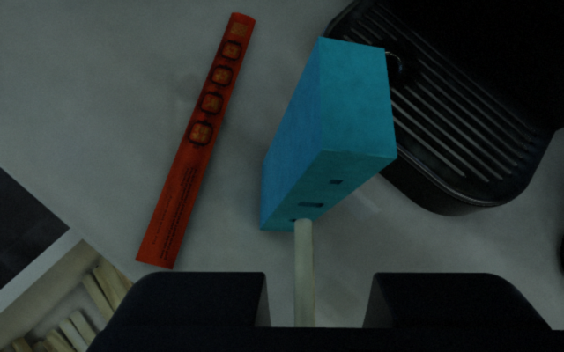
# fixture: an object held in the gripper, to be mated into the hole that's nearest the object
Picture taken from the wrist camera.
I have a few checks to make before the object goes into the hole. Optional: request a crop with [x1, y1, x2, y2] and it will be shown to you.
[200, 170, 330, 300]
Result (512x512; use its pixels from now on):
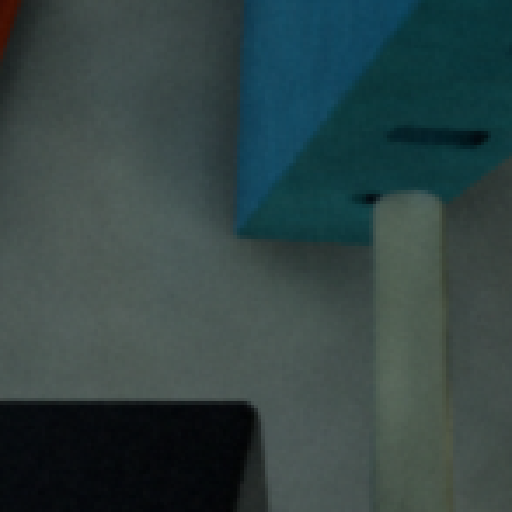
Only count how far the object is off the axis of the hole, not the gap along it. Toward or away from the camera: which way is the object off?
Toward the camera
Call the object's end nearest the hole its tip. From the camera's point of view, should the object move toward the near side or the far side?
Toward the far side.
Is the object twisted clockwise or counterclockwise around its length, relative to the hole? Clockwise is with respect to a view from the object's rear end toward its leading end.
counterclockwise
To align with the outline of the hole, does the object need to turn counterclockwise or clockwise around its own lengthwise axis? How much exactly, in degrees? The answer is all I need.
clockwise, 24 degrees
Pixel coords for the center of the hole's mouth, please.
(437, 137)
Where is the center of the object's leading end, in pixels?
(408, 193)
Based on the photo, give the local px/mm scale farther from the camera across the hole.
2.1
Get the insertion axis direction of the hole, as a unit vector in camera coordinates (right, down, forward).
[0.01, -0.93, 0.37]
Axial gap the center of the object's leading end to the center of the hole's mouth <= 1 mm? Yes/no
no
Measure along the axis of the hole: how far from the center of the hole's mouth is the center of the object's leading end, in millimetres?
10 mm
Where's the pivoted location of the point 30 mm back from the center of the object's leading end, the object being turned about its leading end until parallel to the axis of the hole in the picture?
(411, 438)
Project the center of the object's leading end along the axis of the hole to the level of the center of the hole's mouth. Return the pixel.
(408, 122)
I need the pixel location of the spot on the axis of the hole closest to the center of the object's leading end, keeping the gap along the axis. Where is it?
(439, 206)
